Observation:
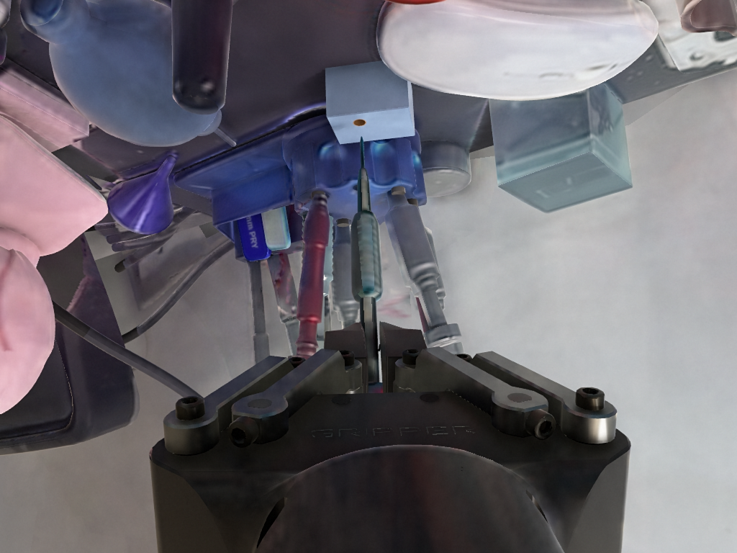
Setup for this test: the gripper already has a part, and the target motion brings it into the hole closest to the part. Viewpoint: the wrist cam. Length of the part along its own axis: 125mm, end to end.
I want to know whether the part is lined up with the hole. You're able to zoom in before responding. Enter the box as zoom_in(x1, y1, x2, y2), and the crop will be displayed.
zoom_in(300, 80, 430, 210)
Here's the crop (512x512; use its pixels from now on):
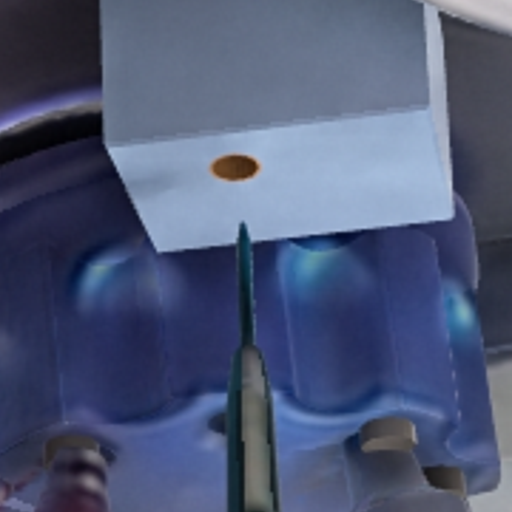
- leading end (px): (242, 223)
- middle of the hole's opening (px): (235, 167)
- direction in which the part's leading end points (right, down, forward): [-0.04, -0.88, 0.48]
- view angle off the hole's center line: 62 degrees
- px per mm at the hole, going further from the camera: 4.2
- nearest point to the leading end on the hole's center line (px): (238, 239)
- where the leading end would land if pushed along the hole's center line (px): (239, 151)
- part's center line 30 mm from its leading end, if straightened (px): (253, 475)
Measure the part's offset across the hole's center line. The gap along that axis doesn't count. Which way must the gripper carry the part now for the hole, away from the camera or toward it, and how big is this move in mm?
Away from the camera, 3.8 mm.
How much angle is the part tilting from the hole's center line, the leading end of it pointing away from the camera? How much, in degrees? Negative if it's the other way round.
15
